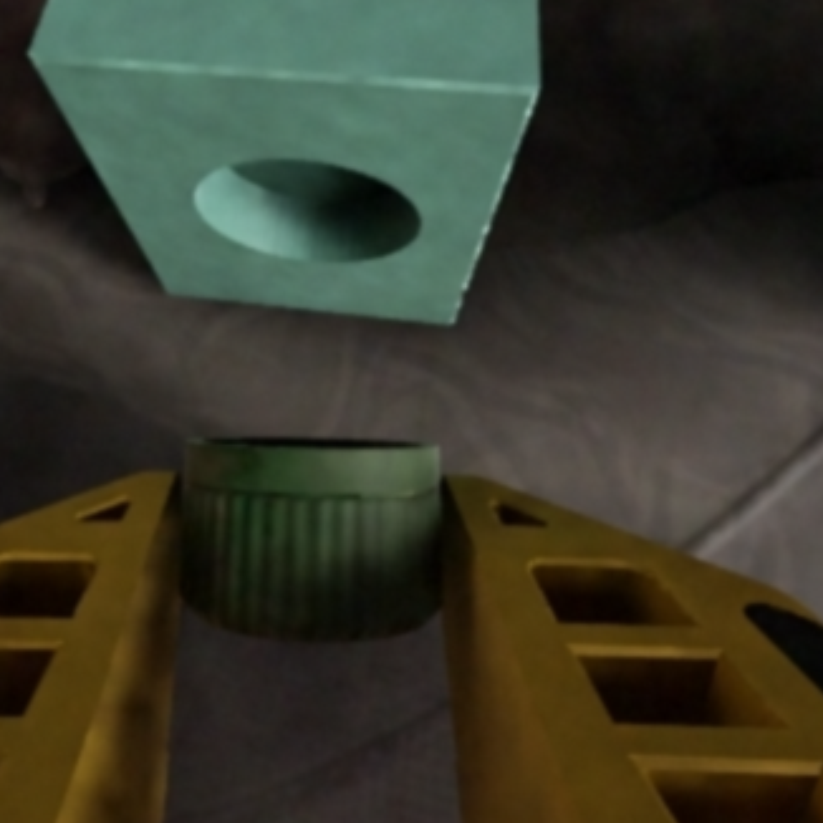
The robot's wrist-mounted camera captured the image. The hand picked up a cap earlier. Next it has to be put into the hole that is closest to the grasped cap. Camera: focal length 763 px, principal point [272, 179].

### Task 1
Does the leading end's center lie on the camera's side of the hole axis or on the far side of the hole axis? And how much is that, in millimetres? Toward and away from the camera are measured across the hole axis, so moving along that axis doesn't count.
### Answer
camera's side, 0.4 mm
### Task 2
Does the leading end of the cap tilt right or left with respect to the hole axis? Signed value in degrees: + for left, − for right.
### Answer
7
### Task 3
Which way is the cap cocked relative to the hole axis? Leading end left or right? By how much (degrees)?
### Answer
left, 7 deg
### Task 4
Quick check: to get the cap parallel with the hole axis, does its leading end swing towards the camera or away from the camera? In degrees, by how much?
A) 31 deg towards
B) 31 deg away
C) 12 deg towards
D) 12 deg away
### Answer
D
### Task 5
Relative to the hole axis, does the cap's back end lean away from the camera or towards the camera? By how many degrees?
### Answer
away, 12 deg
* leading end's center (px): [310, 442]
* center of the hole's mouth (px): [306, 217]
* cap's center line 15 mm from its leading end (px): [310, 587]
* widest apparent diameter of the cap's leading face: 251 px
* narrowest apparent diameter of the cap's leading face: 11 px
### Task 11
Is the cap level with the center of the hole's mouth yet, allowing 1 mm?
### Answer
no
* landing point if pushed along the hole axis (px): [337, 219]
